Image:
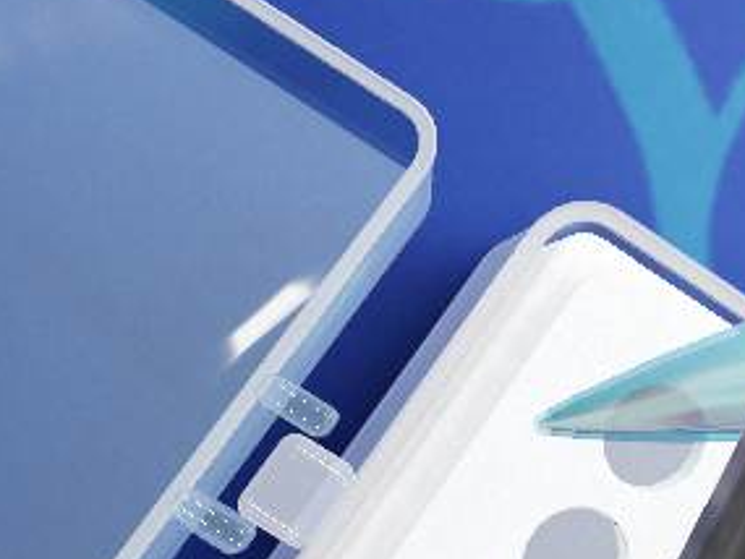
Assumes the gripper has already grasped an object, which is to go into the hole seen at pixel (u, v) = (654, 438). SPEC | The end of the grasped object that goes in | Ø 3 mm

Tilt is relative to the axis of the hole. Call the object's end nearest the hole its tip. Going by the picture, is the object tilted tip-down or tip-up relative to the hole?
tip-down
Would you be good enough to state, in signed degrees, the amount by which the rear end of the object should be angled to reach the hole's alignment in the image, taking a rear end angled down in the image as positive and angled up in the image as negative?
+7°
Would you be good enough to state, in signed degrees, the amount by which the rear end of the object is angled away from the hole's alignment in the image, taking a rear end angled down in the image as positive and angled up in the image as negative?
-7°
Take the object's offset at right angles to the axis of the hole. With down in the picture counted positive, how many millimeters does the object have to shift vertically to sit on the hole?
1.8 mm
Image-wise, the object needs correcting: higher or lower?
Lower
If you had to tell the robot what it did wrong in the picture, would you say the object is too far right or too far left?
I'd say it's too far left.
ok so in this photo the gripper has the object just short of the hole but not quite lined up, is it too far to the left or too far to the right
too far to the left
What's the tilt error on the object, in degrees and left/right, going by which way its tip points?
11° left
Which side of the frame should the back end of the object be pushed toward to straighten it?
Left
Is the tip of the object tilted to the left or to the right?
The tip is tilted to the left.
